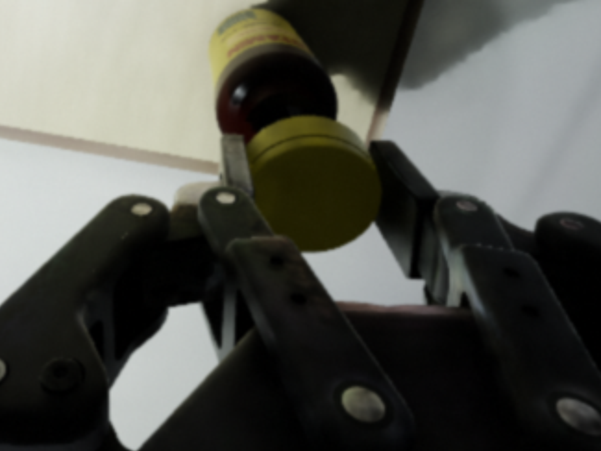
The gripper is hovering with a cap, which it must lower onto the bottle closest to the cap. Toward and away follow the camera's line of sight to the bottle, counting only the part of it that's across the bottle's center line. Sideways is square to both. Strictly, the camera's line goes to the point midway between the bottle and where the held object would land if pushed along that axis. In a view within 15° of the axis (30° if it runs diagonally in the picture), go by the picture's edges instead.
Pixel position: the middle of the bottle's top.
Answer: (285,131)
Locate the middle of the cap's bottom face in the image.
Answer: (303,171)
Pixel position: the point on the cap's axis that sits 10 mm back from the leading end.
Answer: (309,192)
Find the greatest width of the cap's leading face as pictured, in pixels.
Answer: 133
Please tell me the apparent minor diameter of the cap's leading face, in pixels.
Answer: 106
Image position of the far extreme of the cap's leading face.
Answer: (323,218)
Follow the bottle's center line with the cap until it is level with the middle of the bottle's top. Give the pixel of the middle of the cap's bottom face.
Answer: (281,117)
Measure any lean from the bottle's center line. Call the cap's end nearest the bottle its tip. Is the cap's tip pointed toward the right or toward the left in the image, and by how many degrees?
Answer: Toward the right, 5°
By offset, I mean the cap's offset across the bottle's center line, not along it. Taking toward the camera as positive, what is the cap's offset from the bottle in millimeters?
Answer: 6 mm
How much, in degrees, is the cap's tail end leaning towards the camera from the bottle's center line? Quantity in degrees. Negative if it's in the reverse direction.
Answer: -7
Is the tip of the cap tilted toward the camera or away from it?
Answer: toward
